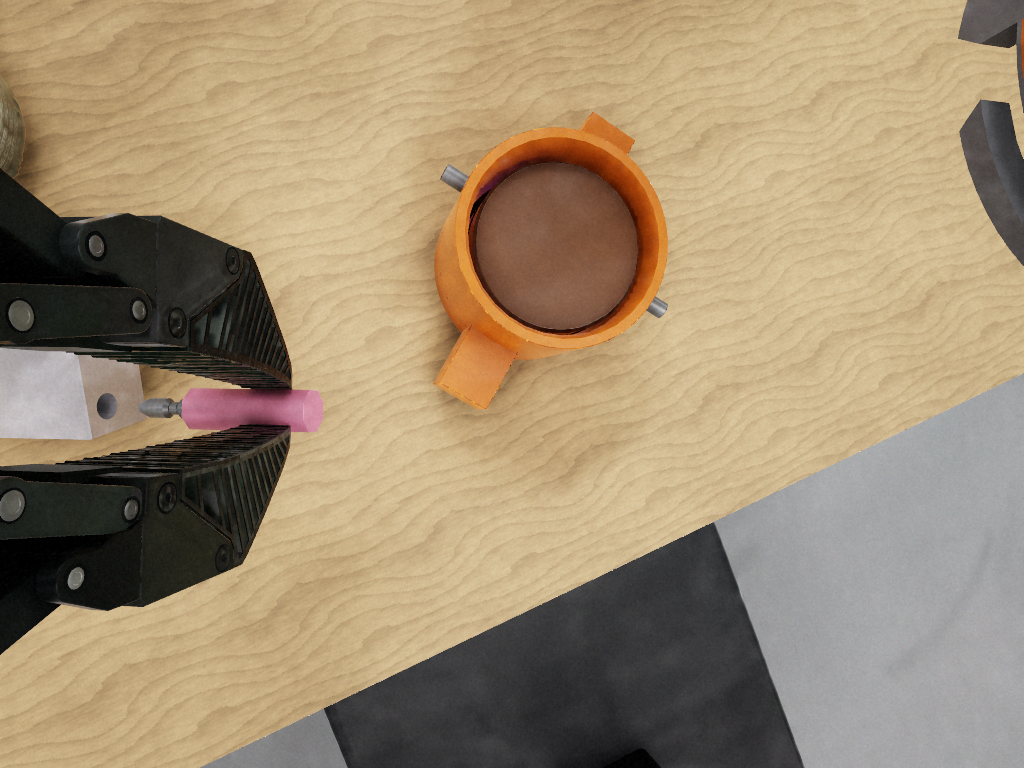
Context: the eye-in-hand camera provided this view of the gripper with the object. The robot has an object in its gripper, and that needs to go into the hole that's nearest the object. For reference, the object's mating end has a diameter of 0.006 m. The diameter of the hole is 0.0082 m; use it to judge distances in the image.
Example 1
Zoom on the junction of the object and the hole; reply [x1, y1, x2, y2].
[60, 320, 250, 510]
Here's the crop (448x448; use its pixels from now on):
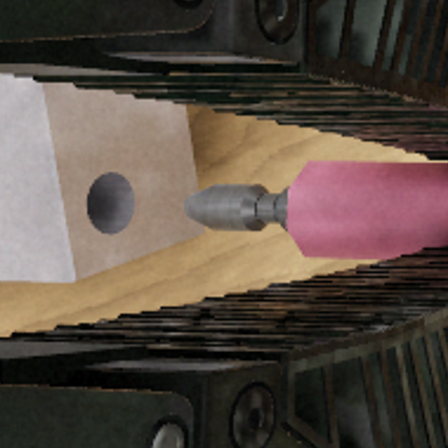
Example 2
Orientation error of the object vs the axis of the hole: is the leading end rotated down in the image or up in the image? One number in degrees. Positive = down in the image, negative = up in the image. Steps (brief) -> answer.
Leading end at x=191, y=206
30 mm back along its center line: x=404, y=211
If it were straight, that would be at x=403, y=208
The difference has a component of 2.1 px down in the image
At about 8.1 px/mm, that's 2.1 / 8.1 = 0.3 mm
Its rear end leans asin(0.3 / 30) = 1° that way, so its leading end points up in the image
Answer: -1
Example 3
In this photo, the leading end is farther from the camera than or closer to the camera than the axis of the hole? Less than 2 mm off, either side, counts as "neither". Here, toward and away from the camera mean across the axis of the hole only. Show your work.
Leading end at x=191, y=206, hole at x=111, y=203
Gap along the axis ≈ 15.2 mm
Pushed straight in, it lands at x=88, y=205
Its miss has a component of 22.9 px closer to the camera
Scale that way ≈ 6.0 px/mm
Offset = 22.9 / 6.0 = 3.8 mm
Answer: closer
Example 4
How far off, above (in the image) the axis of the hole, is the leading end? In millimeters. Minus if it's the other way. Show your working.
Leading end at x=191, y=206, hole at x=111, y=203
Gap along the axis ≈ 15.2 mm
Pushed straight in, it lands at x=88, y=205
Its miss has a component of 2.6 px down in the image
Scale that way ≈ 7.69 px/mm
Offset = 2.6 / 7.69 = 0.3 mm
Answer: -0.3
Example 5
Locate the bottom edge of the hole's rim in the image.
x=110, y=234
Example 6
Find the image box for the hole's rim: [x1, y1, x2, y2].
[86, 172, 135, 234]
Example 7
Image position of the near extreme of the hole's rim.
x=86, y=203
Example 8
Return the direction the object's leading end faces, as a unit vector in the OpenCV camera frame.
[-0.98, -0.01, 0.19]
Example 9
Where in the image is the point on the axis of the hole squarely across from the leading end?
x=212, y=204
